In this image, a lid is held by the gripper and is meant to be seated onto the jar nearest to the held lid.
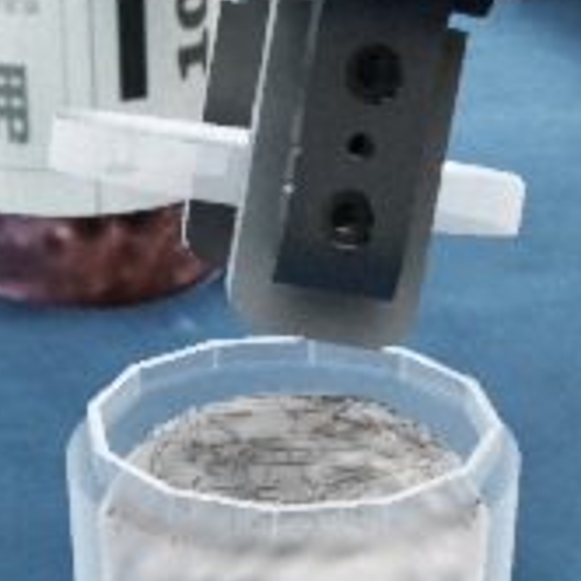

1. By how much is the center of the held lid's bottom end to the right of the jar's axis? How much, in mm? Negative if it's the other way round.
-1

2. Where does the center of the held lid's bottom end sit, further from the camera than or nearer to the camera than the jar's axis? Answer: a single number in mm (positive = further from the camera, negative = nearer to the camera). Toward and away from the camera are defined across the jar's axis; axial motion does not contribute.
10

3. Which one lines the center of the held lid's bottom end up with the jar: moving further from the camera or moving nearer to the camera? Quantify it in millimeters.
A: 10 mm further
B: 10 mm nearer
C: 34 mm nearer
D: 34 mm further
B

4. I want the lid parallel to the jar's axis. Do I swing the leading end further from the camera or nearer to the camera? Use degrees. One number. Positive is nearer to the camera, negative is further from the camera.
-16.0

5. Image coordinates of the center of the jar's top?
(294, 416)

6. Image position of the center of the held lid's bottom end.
(285, 197)

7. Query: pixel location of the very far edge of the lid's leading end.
(278, 184)

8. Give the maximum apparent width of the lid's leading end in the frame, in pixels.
474 px

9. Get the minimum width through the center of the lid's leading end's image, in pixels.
28 px

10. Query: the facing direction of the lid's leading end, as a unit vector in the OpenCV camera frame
[-0.15, 0.96, 0.23]

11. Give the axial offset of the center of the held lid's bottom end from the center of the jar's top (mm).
27 mm

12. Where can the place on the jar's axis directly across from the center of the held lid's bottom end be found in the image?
(295, 225)

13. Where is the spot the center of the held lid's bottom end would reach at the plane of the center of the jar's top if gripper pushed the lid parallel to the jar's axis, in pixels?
(285, 383)
